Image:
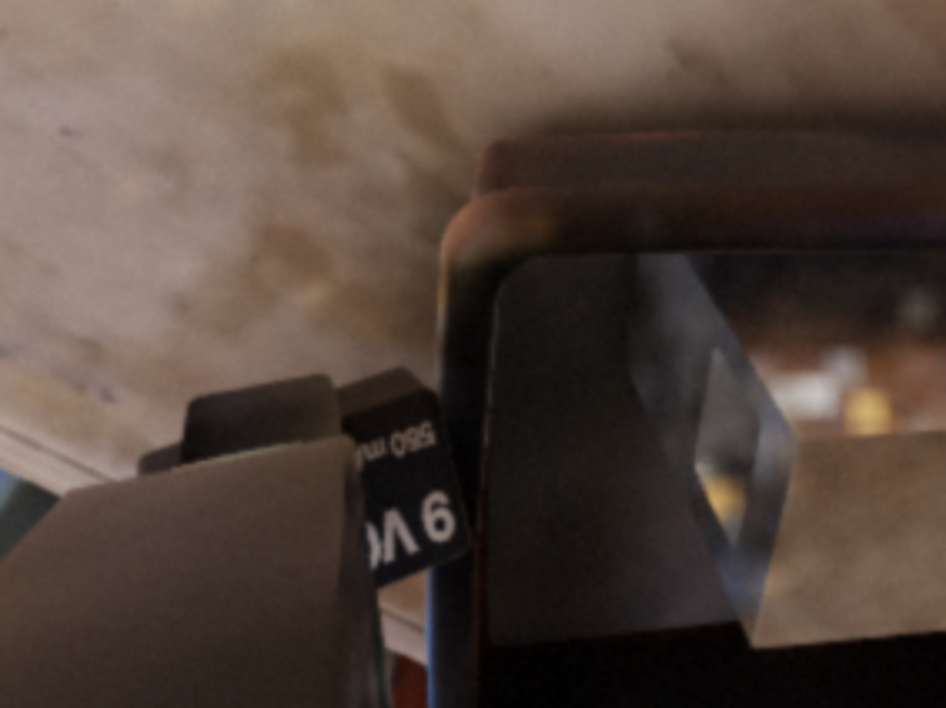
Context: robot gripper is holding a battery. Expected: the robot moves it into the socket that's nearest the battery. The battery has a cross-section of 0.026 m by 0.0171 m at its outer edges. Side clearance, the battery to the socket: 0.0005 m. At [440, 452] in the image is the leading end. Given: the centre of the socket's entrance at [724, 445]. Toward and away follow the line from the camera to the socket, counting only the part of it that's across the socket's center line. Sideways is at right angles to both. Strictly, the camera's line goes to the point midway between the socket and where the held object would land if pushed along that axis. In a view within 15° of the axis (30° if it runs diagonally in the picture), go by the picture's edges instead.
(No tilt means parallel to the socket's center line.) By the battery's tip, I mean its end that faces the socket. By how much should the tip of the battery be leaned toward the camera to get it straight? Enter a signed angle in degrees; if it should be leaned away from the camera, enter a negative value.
7°

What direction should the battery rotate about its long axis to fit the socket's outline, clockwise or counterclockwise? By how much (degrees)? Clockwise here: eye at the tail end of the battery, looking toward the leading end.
Clockwise, 24°

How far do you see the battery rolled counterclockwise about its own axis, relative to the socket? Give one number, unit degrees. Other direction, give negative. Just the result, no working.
+24

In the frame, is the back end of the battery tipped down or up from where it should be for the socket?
down

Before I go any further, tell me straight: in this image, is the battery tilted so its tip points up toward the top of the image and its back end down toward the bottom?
Yes

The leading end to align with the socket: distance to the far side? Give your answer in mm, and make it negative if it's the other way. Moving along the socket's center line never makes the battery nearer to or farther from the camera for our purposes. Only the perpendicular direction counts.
-1.8

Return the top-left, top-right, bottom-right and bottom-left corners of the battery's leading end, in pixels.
[406, 360], [439, 389], [477, 553], [441, 508]

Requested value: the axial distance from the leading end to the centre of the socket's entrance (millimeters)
46.1 mm

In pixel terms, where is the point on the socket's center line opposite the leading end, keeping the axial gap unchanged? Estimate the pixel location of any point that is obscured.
[442, 466]

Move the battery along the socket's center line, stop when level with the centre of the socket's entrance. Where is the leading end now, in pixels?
[718, 432]

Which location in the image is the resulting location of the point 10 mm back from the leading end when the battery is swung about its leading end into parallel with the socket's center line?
[377, 456]
